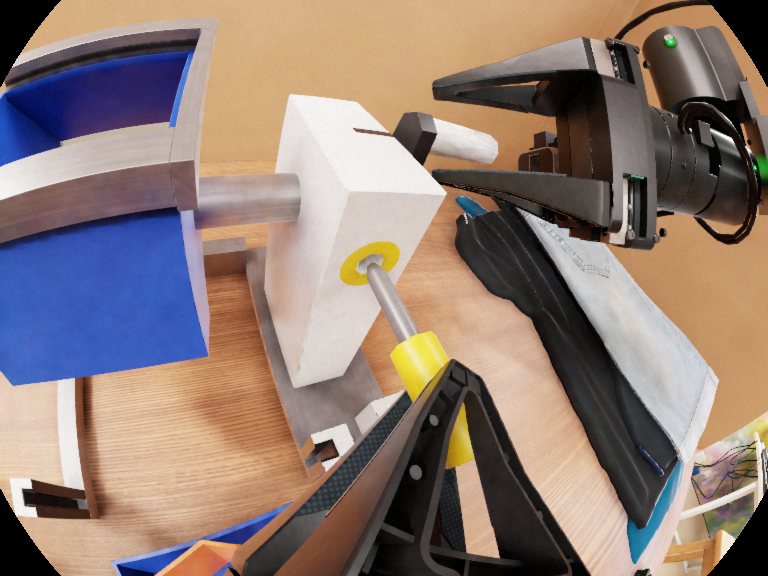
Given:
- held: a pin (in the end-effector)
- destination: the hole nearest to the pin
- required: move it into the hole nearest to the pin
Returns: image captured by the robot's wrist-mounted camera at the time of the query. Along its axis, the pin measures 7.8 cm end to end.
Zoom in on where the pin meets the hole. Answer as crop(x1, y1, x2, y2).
crop(320, 250, 430, 360)
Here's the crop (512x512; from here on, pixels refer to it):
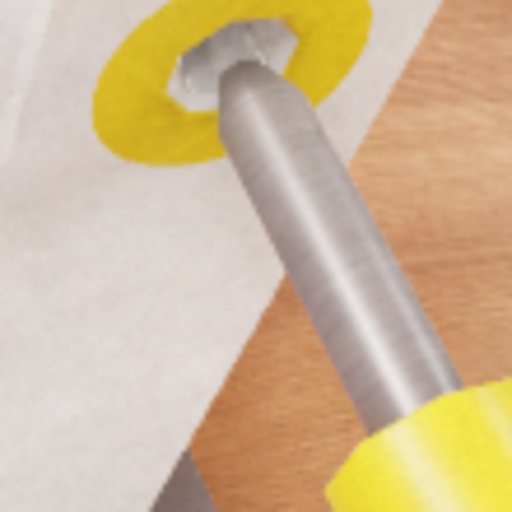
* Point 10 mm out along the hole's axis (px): (283,158)
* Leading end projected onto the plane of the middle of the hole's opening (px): (234,64)
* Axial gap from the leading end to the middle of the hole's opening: 1.1 mm
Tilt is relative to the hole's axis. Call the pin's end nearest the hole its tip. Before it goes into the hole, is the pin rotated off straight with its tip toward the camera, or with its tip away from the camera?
It's rotated with its tip away from the camera.
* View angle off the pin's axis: 55°
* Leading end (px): (240,73)
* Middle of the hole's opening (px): (233,68)
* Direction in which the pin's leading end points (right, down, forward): [-0.40, -0.77, 0.50]
